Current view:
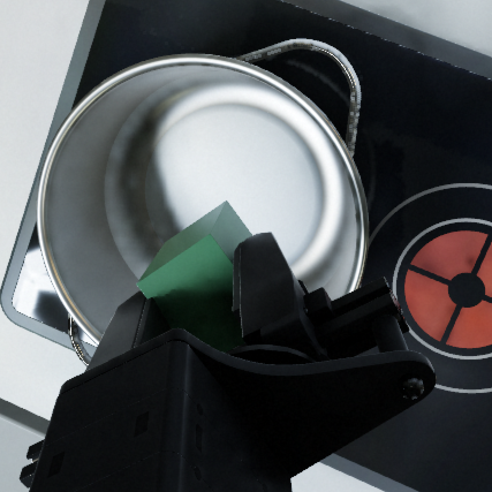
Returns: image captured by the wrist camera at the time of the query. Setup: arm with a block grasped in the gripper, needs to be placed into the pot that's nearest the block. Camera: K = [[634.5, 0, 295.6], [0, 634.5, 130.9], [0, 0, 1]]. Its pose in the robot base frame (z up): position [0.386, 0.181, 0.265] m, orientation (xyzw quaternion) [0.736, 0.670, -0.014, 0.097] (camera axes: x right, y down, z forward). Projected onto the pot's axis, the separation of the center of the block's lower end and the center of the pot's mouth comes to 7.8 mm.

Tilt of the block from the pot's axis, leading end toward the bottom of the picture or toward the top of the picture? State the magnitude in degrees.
Up, 1 degree

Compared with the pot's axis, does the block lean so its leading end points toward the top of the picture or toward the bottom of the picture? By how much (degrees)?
Up, 1 degree

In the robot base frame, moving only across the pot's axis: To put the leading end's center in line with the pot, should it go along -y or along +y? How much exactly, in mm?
-y, 13.0 mm

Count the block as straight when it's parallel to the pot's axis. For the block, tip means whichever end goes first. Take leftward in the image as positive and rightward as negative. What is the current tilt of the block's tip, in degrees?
7°

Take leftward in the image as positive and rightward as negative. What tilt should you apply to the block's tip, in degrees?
-7°

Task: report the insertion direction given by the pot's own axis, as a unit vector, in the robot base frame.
[0.00, 0.00, -1.00]

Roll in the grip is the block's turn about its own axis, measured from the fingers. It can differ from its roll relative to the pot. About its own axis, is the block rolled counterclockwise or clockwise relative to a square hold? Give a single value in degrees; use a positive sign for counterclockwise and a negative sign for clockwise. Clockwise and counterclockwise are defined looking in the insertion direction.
+8

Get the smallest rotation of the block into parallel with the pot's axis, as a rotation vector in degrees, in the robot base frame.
[7, -2, 0]

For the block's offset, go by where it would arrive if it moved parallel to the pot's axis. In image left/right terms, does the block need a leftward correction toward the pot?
Yes

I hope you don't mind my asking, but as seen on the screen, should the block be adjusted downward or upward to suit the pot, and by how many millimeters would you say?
Upward, 10.9 mm

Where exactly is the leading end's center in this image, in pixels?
(229, 266)

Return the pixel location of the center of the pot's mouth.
(195, 227)

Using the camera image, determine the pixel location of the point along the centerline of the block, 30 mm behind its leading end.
(216, 303)

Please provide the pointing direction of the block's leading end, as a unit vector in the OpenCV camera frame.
[0.02, -0.15, 0.99]

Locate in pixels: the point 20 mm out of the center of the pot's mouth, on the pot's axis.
(176, 244)

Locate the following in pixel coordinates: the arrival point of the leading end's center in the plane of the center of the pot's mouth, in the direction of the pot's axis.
(235, 259)

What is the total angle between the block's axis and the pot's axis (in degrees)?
8 degrees
